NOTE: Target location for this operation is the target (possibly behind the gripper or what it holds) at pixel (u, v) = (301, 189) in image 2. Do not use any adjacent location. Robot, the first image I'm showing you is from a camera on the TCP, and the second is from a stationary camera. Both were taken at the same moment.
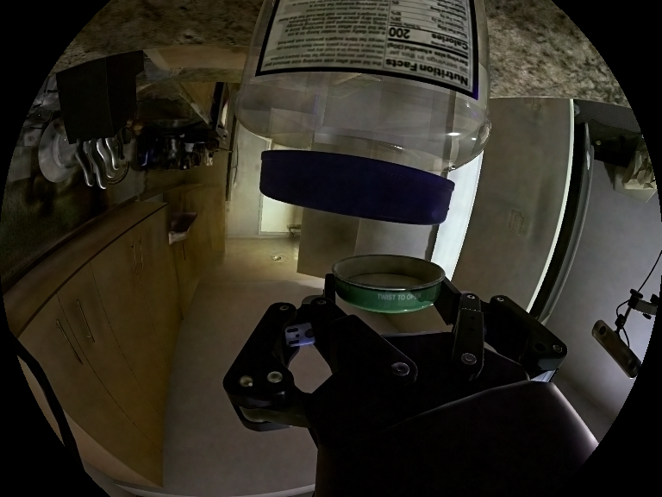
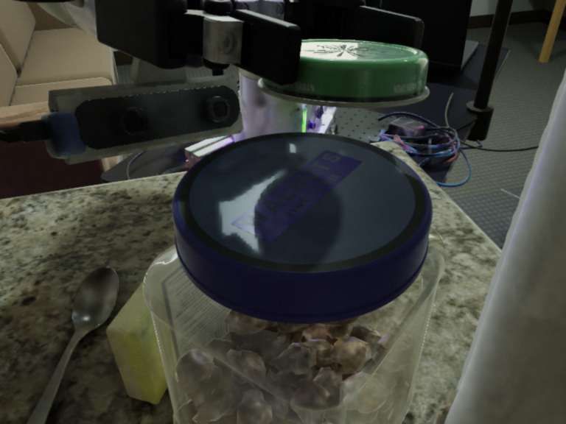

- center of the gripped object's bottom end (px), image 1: (388, 266)
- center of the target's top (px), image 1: (353, 201)
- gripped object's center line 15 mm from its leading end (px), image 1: (387, 288)
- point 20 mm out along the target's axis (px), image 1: (348, 231)
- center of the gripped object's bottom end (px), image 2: (341, 88)
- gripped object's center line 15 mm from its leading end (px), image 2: (344, 52)
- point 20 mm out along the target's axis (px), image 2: (302, 149)
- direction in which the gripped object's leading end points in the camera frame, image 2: [-0.03, 0.91, 0.42]
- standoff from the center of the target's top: 37.1 mm
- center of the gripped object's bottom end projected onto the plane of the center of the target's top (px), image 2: (337, 160)
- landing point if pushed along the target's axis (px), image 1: (401, 210)
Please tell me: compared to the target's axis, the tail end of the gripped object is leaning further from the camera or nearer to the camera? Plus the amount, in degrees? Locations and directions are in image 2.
further, 11 deg
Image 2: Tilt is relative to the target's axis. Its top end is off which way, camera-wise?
Away from the camera.
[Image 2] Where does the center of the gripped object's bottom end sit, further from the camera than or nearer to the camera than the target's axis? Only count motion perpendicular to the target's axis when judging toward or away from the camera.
further
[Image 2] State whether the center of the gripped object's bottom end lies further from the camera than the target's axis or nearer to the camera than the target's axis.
further
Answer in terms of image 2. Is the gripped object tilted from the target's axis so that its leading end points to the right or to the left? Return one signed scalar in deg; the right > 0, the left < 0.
-1
